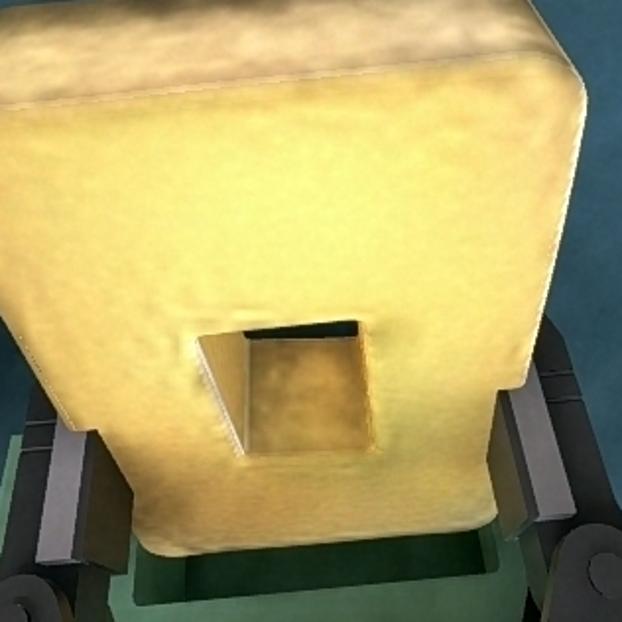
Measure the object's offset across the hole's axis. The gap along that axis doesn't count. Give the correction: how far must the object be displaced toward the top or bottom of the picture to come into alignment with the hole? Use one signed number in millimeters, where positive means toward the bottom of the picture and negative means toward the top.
+3.7 mm

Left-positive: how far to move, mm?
3.0 mm

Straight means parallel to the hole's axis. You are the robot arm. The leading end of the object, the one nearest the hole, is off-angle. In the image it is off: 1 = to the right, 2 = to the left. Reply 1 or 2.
2

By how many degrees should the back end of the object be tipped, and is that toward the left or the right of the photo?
3°, toward the left.

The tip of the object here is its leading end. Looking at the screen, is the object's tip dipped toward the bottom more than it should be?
Yes
